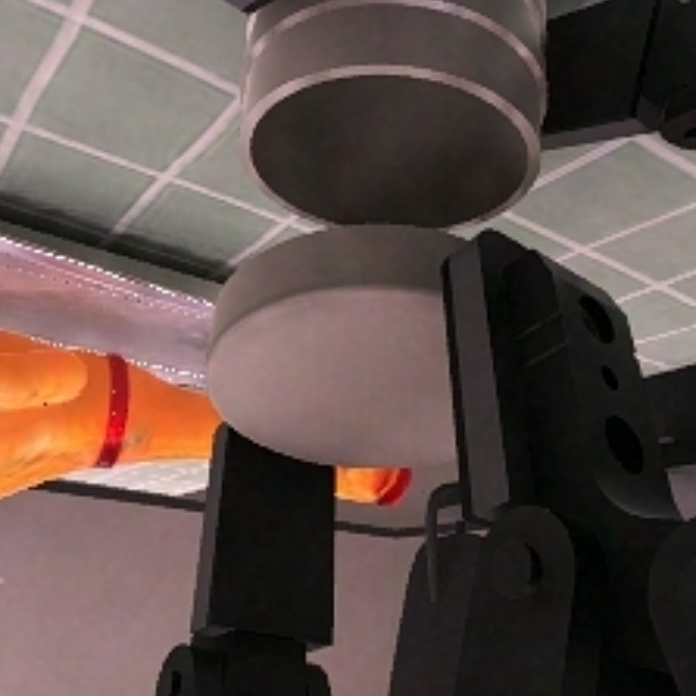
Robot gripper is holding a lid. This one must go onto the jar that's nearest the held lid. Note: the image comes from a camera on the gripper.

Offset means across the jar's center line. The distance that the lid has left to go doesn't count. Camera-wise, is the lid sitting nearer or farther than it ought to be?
farther

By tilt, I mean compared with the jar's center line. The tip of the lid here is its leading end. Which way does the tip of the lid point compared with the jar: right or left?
Left

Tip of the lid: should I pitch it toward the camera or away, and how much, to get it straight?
Toward, 14°

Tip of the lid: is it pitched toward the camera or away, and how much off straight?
Away, 14°

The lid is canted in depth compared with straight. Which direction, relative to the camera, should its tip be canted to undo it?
Toward the camera
